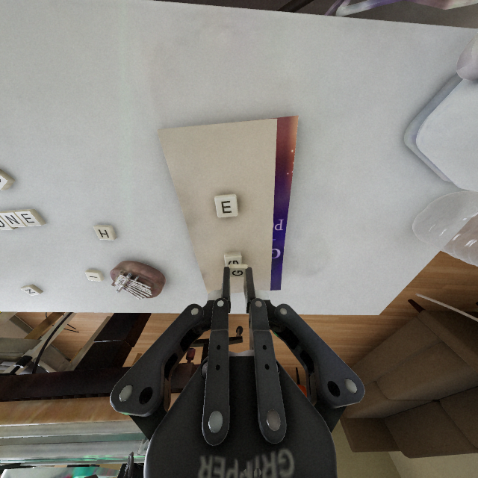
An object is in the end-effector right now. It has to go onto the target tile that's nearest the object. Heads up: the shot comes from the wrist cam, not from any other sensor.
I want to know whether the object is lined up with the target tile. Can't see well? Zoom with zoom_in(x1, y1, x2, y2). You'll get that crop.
zoom_in(200, 210, 300, 310)
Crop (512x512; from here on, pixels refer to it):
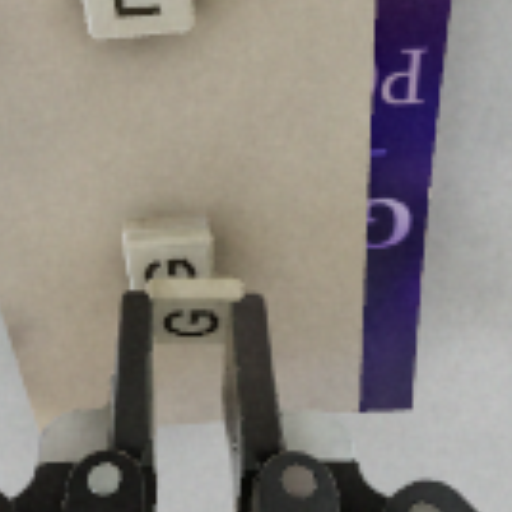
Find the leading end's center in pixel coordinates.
(193, 302)
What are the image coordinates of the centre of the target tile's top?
(171, 278)
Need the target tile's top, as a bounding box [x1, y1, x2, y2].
[122, 241, 217, 313]
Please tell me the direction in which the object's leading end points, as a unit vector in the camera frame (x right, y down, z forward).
[-0.02, -0.73, 0.68]
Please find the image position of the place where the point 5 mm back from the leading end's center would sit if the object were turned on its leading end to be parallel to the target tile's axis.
(193, 319)
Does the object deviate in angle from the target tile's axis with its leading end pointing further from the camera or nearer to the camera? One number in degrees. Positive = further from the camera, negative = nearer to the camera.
-15
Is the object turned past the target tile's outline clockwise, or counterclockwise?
clockwise
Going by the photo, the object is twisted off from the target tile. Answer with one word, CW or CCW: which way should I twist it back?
CCW
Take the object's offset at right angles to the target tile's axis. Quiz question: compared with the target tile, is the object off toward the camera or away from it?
Toward it
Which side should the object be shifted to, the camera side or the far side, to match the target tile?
The far side, 2.1 mm.
